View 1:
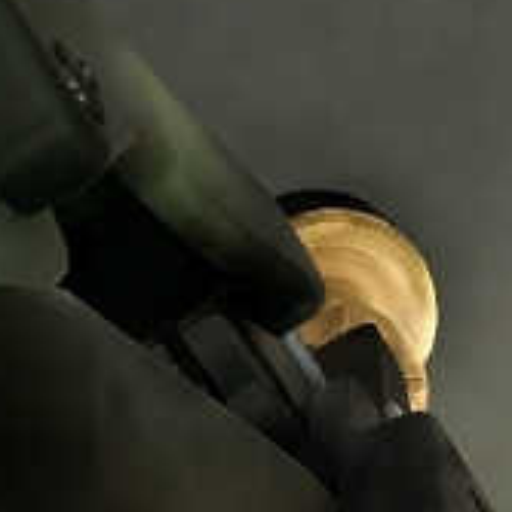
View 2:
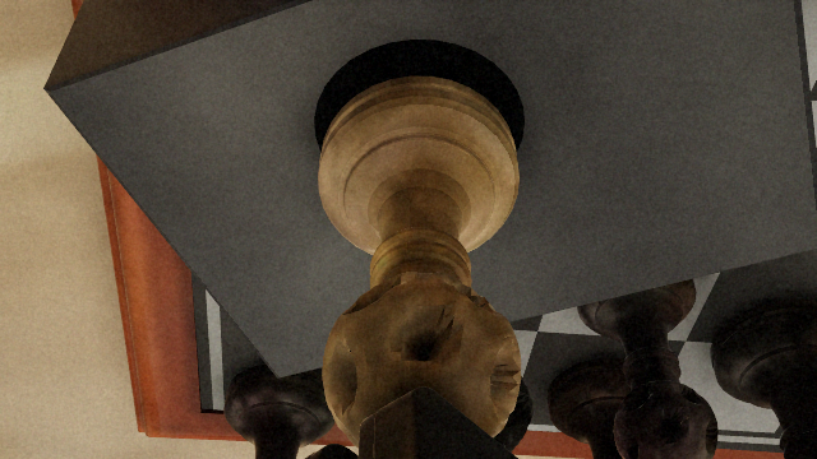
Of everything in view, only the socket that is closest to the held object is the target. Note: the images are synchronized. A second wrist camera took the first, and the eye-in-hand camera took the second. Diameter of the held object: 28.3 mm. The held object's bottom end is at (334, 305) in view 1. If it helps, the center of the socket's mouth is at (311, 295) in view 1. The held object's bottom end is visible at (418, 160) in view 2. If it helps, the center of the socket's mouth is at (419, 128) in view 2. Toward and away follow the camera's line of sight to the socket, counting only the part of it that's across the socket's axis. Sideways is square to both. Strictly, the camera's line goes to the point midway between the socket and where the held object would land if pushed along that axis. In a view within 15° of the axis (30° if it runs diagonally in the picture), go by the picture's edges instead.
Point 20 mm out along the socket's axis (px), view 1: (331, 333)
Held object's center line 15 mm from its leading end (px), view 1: (334, 331)
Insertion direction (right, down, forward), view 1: [-0.19, -0.09, 0.98]
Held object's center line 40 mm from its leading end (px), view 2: (425, 351)
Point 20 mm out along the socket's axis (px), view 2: (420, 223)
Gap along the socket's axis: 3.9 mm
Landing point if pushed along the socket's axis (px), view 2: (417, 142)
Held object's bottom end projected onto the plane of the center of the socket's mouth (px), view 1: (330, 298)

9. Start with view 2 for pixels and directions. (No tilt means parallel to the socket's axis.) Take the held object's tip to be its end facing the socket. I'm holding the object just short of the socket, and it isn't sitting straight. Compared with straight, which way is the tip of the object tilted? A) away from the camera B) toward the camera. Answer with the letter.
A

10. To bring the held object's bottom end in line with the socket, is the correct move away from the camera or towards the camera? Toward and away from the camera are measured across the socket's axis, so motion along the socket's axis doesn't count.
Towards

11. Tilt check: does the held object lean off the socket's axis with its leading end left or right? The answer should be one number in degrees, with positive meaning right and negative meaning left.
-1

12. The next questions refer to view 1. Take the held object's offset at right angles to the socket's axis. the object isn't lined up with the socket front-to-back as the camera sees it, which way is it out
back, away from the camera
